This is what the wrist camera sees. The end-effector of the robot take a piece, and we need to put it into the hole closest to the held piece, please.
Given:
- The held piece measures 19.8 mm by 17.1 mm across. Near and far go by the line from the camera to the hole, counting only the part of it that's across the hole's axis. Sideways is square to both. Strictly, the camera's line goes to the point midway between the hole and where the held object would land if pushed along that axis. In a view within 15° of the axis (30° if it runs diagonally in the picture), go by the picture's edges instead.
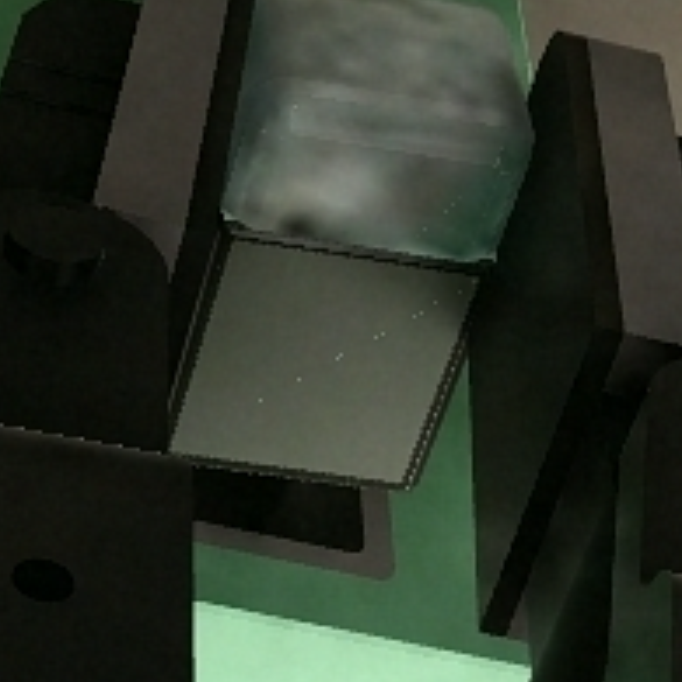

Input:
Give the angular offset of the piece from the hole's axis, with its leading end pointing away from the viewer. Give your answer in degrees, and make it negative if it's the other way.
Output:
-4
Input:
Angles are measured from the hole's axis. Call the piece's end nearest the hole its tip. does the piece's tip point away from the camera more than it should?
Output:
no
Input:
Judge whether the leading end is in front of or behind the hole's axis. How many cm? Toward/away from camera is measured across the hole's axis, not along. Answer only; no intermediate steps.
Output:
0.1 cm in front
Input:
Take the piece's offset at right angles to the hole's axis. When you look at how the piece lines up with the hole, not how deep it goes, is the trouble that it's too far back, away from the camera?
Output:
No
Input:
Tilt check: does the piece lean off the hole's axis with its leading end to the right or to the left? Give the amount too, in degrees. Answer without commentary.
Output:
9° right
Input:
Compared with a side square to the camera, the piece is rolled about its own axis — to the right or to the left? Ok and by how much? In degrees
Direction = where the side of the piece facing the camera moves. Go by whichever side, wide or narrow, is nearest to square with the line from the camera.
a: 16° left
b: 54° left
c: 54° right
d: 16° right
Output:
d
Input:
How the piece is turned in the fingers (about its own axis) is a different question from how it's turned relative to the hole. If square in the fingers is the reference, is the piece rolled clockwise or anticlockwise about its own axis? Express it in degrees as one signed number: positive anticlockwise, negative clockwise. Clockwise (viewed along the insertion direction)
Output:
9
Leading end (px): [272, 402]
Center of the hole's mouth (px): [220, 423]
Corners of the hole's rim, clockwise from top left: [81, 297], [350, 358], [365, 555], [77, 495]
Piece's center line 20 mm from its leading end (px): [343, 187]
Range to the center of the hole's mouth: 19.2 cm
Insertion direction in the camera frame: [-0.34, 0.66, 0.67]
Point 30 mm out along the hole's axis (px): [373, 146]
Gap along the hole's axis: 0.6 cm
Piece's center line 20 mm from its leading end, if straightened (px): [377, 217]
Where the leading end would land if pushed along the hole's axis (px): [243, 453]
